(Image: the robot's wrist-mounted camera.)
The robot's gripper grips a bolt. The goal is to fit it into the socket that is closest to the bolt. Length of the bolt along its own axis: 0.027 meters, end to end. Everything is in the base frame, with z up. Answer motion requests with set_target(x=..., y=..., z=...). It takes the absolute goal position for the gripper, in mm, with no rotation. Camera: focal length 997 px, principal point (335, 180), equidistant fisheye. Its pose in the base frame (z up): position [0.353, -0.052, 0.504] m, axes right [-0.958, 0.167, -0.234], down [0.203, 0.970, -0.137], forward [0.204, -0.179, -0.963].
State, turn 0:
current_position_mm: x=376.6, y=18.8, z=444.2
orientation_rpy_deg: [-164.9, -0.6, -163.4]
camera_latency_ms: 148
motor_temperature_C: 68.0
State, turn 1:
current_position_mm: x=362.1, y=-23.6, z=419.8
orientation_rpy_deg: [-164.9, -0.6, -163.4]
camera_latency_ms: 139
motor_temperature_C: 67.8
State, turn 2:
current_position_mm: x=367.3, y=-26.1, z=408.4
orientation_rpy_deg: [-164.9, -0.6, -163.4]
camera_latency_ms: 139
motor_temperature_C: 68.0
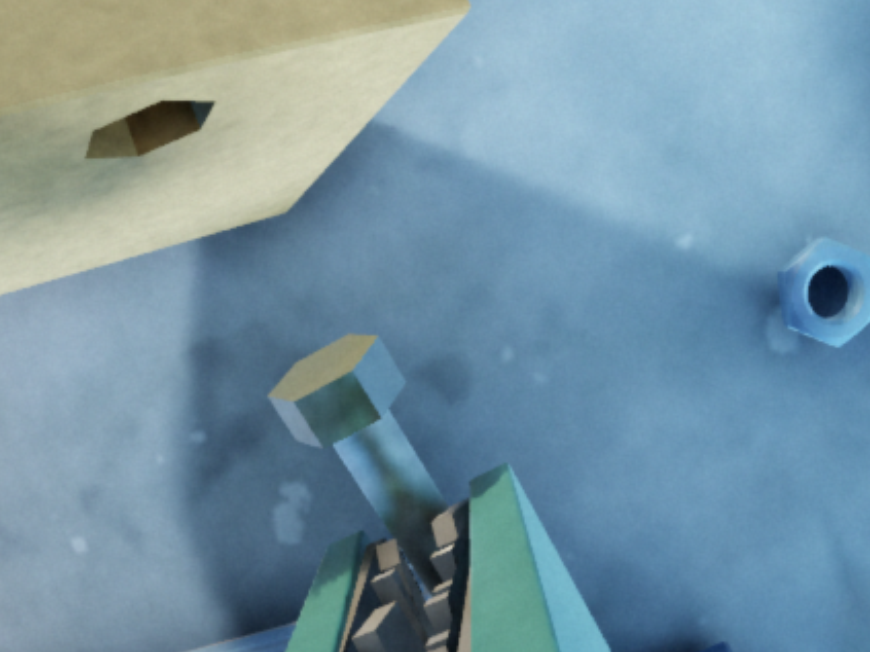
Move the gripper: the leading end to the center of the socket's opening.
set_target(x=379.4, y=-49.8, z=410.4)

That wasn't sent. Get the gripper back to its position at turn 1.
set_target(x=362.1, y=-23.6, z=419.8)

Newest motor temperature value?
68.0 C

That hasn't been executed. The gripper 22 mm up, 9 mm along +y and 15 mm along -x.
set_target(x=352.3, y=-17.1, z=430.4)
